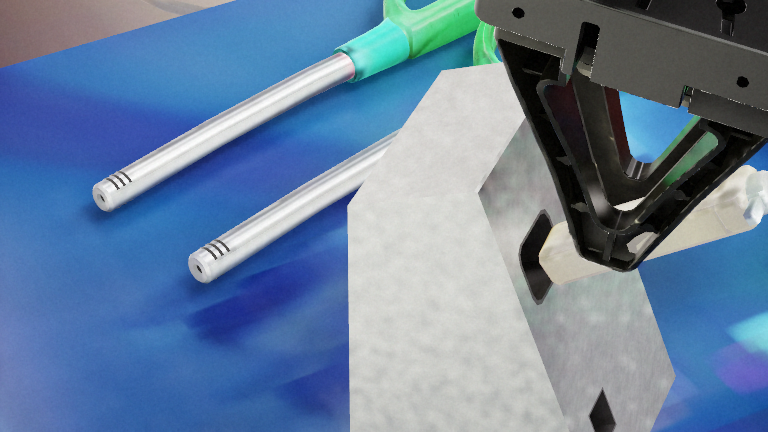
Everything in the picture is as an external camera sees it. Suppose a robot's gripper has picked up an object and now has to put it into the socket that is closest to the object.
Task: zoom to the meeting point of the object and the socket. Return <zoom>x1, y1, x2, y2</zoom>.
<zoom>418, 70, 768, 420</zoom>
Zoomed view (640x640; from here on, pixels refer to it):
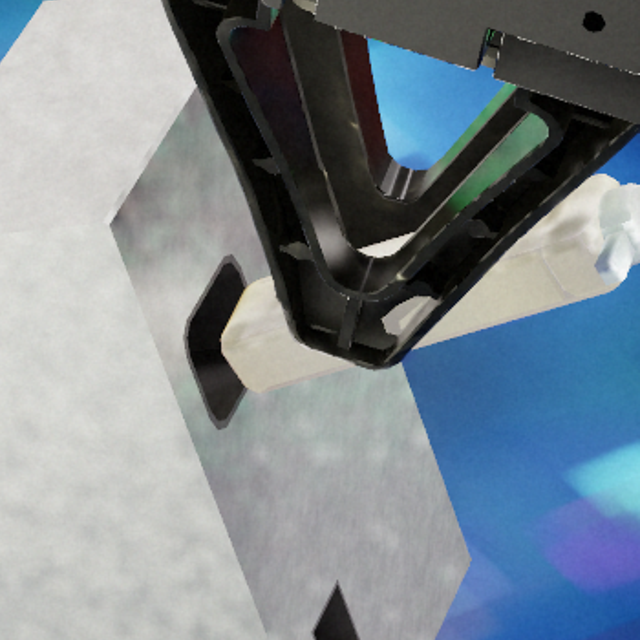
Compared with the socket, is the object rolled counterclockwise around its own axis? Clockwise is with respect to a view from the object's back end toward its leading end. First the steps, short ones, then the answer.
Across its leading end, its midline runs from [227, 313] to [264, 368]
Matched to the socket, that would run from [227, 311] to [263, 369]
So it's rolled about 3° counterclockwise
=> Yes
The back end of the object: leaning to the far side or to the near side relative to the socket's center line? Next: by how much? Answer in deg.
Near side, 7°
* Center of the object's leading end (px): [245, 340]
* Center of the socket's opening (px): [225, 341]
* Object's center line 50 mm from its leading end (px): [580, 239]
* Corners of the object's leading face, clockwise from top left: [243, 280], [279, 335], [247, 402], [210, 346]
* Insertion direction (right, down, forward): [-0.87, 0.09, 0.49]
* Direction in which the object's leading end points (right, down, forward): [-0.77, 0.26, 0.58]
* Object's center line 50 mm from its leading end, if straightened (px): [612, 306]
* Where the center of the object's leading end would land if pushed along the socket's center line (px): [226, 342]
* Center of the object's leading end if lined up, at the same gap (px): [244, 339]
